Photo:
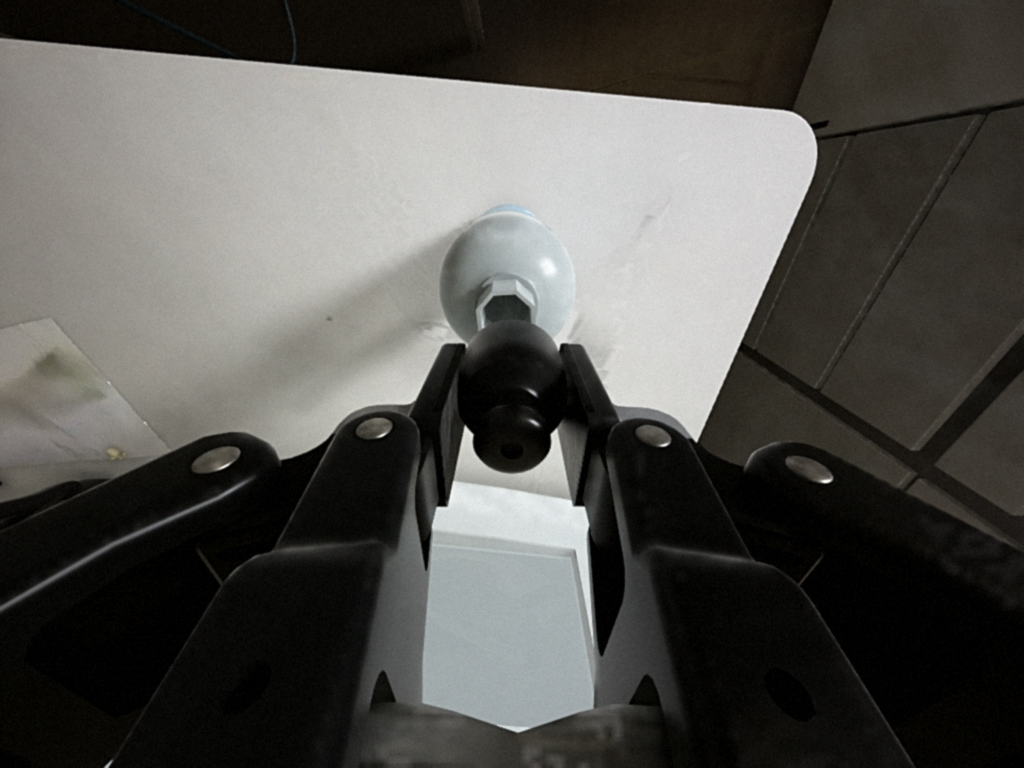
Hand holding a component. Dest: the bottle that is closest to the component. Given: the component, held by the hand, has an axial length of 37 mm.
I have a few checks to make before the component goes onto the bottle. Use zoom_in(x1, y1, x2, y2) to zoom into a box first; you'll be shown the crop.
zoom_in(350, 260, 610, 520)
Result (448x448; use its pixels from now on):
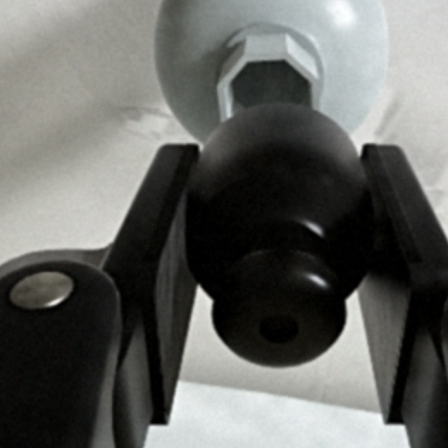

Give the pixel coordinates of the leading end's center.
(279, 178)

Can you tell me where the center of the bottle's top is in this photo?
(269, 103)

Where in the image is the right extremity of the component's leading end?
(361, 179)

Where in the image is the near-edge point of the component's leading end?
(280, 99)

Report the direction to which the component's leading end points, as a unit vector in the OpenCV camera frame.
[0.00, -0.51, 0.86]

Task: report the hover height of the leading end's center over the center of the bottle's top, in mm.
28.8 mm

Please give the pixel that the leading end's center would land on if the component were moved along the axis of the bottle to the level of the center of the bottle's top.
(278, 117)

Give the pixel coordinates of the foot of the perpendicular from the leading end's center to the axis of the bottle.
(267, 162)

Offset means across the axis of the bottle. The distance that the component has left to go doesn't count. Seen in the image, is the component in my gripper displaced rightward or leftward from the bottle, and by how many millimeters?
Rightward, 1.9 mm

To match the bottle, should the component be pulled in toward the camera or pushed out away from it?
Pulled in

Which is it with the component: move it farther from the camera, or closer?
Move it closer to the camera, 3.0 mm.

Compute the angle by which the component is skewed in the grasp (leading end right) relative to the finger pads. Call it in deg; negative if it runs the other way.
0

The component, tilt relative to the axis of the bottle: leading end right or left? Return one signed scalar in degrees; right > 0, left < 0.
0
